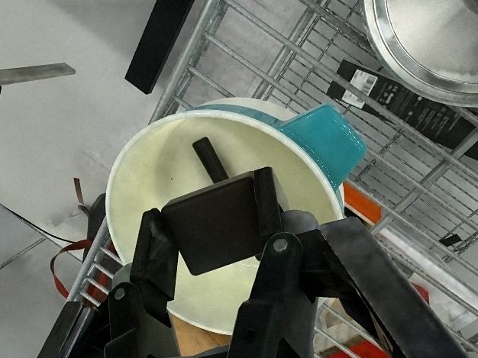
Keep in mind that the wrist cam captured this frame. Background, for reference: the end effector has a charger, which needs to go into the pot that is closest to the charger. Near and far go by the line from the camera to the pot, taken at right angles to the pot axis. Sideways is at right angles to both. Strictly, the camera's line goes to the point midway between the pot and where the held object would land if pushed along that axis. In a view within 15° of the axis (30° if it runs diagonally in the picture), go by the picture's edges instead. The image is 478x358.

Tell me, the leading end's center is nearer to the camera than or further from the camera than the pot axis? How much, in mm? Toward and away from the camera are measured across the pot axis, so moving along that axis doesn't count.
18 mm nearer
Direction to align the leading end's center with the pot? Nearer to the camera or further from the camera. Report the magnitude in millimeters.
18 mm further
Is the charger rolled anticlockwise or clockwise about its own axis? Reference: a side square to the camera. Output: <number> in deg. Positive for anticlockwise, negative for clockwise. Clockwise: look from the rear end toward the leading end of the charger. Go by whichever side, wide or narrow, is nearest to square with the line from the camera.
-33
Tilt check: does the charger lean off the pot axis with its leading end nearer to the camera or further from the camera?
Further
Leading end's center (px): (226, 217)
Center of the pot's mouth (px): (213, 238)
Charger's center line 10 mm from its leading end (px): (221, 225)
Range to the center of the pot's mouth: 18.6 cm
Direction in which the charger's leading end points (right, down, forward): [0.27, -0.37, 0.89]
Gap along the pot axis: 5 mm
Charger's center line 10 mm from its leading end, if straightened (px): (220, 227)
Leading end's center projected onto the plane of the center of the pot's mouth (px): (229, 213)
